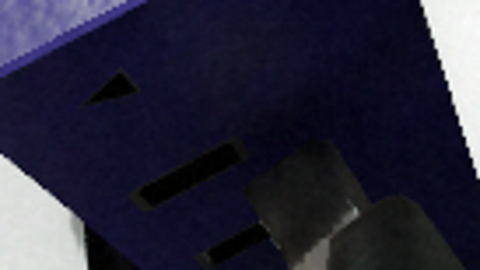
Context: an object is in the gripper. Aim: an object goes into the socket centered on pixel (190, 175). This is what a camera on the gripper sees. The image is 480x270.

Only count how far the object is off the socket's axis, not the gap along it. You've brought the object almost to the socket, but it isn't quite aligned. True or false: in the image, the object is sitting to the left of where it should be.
False
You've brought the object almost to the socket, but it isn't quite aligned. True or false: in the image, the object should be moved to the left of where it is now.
True
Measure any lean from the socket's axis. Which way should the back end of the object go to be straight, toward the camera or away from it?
Toward the camera, by 8.2°.
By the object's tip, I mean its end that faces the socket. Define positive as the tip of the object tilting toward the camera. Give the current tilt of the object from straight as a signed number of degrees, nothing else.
8.2
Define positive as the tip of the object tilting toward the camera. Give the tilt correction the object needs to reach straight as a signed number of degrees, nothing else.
-8.2
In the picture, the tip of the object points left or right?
left
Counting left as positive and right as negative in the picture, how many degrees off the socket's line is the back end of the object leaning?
-4.6°
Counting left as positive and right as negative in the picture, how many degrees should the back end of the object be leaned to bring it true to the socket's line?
4.6°
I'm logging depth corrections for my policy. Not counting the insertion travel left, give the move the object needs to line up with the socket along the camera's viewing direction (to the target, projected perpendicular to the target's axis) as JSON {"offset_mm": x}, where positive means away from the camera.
{"offset_mm": 1.3}
